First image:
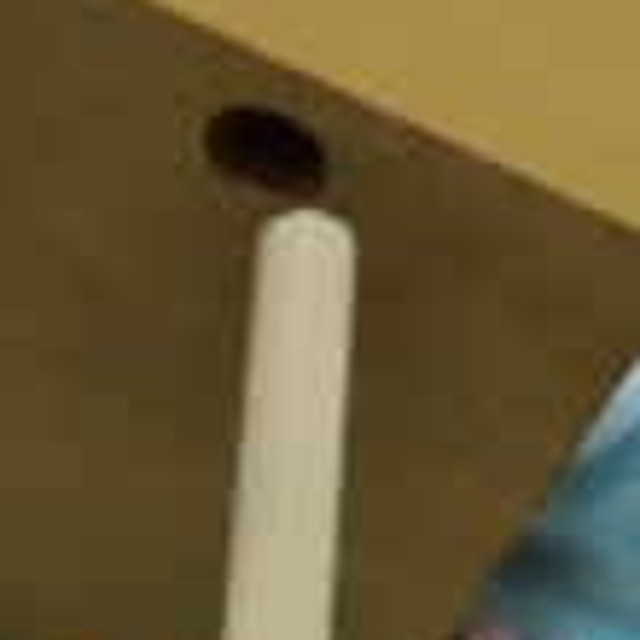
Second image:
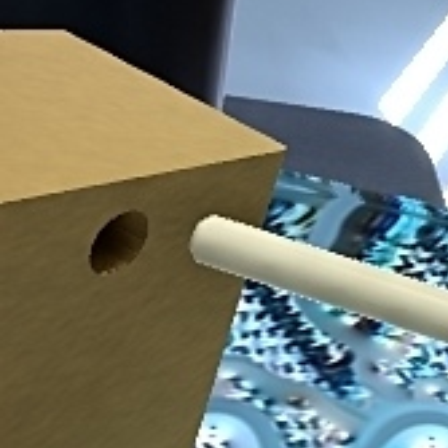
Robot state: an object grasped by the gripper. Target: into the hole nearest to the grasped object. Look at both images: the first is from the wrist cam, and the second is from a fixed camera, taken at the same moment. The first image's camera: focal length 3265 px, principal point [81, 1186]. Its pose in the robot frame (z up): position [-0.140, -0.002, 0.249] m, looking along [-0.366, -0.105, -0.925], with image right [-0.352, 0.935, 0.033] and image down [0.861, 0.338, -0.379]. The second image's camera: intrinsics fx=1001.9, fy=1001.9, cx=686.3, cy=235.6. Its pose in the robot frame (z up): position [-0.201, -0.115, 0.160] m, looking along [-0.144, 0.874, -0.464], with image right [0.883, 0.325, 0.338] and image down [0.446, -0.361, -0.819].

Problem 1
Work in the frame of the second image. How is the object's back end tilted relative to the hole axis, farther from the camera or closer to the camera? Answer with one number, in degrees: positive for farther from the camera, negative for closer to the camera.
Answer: 10.7

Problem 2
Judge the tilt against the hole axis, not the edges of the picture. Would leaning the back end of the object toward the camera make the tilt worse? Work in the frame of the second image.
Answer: No

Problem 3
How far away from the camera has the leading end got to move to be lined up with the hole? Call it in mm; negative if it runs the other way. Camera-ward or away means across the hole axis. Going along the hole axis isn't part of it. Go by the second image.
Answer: -2.0

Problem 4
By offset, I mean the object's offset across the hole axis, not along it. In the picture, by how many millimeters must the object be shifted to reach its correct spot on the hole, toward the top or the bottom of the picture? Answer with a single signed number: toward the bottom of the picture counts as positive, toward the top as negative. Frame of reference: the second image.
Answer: +5.0 mm

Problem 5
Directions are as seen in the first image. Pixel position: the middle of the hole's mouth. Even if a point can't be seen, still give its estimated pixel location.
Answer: [266, 155]

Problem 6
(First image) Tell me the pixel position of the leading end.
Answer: [308, 232]

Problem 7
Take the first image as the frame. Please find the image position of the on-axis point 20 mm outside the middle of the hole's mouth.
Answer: [157, 400]

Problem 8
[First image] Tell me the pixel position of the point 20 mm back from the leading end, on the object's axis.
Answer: [287, 500]

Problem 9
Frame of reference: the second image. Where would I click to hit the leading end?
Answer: [198, 236]

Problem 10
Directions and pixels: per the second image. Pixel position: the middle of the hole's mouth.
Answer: [119, 242]

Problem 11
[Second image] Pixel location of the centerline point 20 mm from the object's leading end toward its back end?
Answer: [362, 288]

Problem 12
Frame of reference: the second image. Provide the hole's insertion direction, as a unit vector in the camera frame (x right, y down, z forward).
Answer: [-0.88, -0.45, 0.14]

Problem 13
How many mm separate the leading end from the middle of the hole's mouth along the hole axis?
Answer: 6.5 mm

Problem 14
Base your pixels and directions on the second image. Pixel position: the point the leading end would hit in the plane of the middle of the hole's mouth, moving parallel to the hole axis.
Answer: [154, 212]

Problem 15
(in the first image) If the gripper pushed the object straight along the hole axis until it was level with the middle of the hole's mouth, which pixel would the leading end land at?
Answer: [342, 154]

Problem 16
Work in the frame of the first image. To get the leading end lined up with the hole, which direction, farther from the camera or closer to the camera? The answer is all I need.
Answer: farther

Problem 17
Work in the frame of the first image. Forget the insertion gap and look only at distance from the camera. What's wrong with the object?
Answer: Too close to the camera.

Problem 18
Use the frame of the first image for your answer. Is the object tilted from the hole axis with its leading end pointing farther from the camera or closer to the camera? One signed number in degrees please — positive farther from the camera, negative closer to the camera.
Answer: 4.0

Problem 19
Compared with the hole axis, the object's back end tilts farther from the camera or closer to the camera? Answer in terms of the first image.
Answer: closer

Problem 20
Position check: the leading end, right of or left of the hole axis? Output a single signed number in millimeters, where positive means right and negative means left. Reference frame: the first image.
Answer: 4.3

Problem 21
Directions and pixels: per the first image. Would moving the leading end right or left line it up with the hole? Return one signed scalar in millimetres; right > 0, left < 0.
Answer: -4.3
